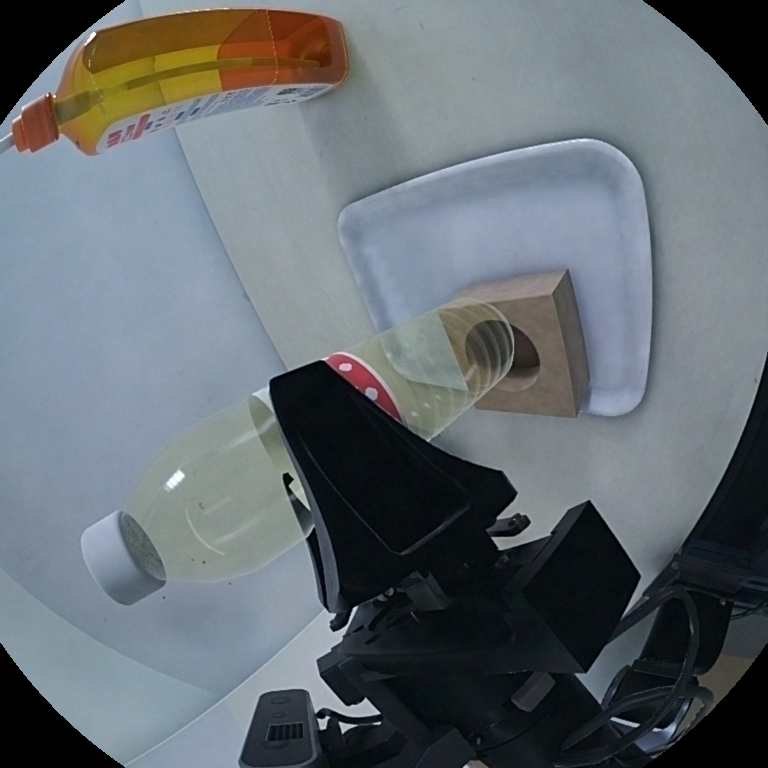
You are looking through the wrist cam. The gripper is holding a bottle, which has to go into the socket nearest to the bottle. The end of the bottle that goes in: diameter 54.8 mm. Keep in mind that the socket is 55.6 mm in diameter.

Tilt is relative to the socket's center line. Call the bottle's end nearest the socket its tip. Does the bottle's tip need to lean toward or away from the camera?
It needs to lean toward the camera.
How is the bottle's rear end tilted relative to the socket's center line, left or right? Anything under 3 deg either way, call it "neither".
Left
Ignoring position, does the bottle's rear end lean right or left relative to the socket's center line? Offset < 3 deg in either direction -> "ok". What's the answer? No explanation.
Left
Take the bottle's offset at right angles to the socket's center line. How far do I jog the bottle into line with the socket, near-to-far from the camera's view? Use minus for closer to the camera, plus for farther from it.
+12.1 mm
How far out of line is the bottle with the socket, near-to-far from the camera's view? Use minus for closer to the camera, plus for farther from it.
-12.1 mm
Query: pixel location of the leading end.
[482, 336]
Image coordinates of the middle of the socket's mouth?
[501, 357]
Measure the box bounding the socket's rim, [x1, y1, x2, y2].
[465, 319, 539, 391]
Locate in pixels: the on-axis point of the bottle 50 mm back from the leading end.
[432, 368]
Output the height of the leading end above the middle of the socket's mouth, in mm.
9.9 mm
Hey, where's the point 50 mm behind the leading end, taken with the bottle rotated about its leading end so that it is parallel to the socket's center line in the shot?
[439, 382]
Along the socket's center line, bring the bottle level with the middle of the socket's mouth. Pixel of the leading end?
[489, 329]
